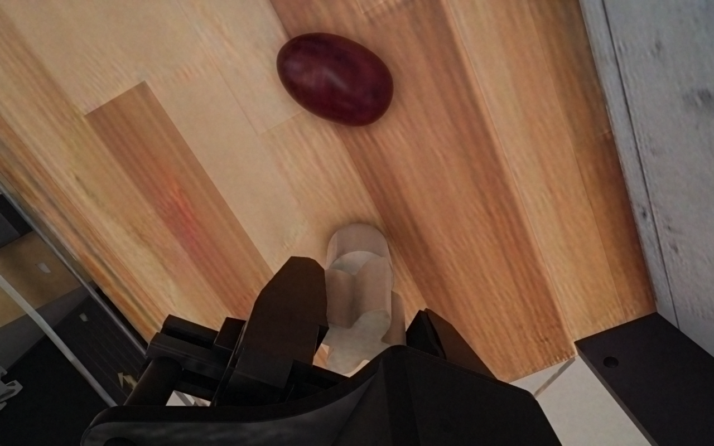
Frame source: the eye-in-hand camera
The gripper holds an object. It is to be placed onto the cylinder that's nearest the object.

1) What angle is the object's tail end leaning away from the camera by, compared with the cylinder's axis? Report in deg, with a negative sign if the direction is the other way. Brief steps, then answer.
Leading end at (361, 289)
20 mm back along its center line: (358, 333)
If it were straight, that would be at (364, 324)
The difference has a component of 9.9 px further from the camera
At about 2.72 px/mm, that's 9.9 / 2.72 = 3.6 mm
Its tail end leans asin(3.6 / 20) = 10° that way, so its leading end points nearer to the camera
So: 10
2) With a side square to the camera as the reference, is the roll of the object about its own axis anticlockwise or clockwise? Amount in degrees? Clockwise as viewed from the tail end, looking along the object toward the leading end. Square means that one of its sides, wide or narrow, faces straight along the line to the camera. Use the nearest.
22° anticlockwise
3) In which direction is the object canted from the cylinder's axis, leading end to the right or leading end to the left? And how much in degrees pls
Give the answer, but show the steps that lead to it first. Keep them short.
Leading end at (361, 289)
20 mm back along its center line: (358, 333)
If it were straight, that would be at (364, 324)
The difference has a component of 6.7 px to the left
At about 3.27 px/mm, that's 6.7 / 3.27 = 2.0 mm
Its tail end leans asin(2.0 / 20) = 6° that way, so its leading end points to the right
So: 6° right
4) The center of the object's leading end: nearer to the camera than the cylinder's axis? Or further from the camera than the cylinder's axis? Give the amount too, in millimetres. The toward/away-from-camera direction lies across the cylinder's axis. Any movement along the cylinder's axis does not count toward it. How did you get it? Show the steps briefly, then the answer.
Leading end at (361, 289), cylinder at (360, 281)
Gap along the axis ≈ 23.1 mm
Pushed straight on, it lands at (359, 259)
Its miss has a component of 21.6 px nearer to the camera
Scale that way ≈ 2.17 px/mm
Offset = 21.6 / 2.17 = 10.0 mm
So: 10.0 mm nearer
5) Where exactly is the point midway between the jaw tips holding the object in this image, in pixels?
(358, 311)
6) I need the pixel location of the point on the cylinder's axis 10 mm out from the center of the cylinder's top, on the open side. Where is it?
(361, 294)
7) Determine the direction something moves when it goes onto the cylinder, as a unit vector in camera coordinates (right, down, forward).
[-0.03, -0.37, 0.93]
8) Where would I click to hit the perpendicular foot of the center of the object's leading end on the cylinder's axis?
(362, 313)
